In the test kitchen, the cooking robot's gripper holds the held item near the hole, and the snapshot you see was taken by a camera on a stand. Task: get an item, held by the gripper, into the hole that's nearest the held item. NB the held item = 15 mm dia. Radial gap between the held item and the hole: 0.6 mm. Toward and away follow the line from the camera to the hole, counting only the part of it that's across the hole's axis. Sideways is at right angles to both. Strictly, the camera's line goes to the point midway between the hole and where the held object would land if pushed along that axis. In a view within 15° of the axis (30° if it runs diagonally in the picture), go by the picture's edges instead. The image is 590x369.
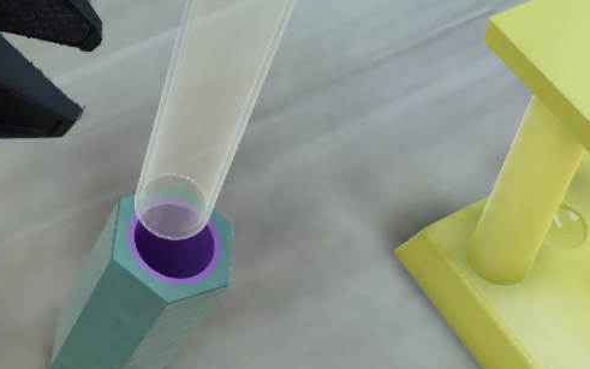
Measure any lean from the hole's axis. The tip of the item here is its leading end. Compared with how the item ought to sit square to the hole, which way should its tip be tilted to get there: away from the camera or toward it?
Toward it

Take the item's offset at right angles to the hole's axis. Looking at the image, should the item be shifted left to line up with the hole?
No

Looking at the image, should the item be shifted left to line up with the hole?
No

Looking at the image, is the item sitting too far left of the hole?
Yes

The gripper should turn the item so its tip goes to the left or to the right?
So the tip goes to the left.

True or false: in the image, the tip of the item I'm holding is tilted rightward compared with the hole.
True

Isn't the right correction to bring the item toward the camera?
Yes

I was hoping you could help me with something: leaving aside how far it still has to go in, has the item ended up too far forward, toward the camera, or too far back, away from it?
back
